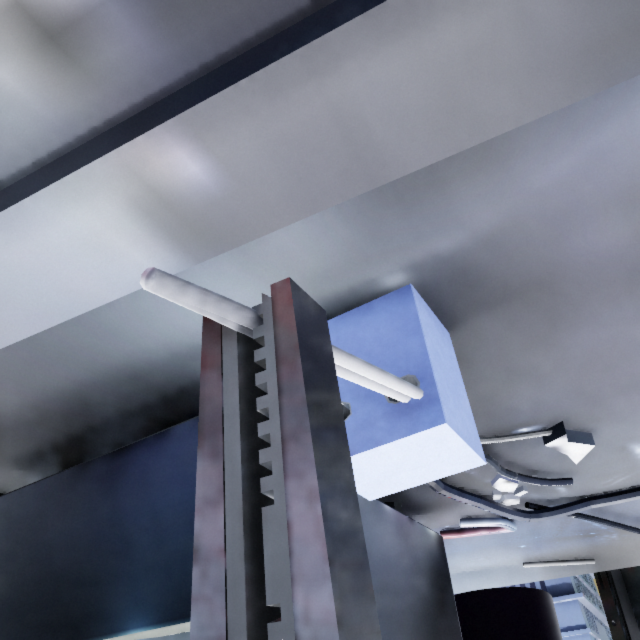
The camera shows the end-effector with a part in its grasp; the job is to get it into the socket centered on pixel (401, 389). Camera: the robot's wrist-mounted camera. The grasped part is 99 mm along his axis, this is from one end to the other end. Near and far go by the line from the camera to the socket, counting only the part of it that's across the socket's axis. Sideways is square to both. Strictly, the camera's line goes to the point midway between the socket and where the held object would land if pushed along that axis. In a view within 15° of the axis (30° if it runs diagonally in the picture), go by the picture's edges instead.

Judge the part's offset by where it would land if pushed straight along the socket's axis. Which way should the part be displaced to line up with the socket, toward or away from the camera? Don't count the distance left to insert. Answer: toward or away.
away
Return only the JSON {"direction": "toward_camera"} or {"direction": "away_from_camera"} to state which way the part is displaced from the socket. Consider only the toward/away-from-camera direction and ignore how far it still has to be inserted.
{"direction": "toward_camera"}
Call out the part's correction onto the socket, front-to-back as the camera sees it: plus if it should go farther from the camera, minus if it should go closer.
+9 mm
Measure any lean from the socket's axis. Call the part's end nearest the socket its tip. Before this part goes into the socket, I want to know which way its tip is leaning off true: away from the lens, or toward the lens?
Away from the lens
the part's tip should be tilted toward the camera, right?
yes
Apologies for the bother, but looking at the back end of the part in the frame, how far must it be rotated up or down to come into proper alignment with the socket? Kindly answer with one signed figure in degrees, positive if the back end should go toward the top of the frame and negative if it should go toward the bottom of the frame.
+8°
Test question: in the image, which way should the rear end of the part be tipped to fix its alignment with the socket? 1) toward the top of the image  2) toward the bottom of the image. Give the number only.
1
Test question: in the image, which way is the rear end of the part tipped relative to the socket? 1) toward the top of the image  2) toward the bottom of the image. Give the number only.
2
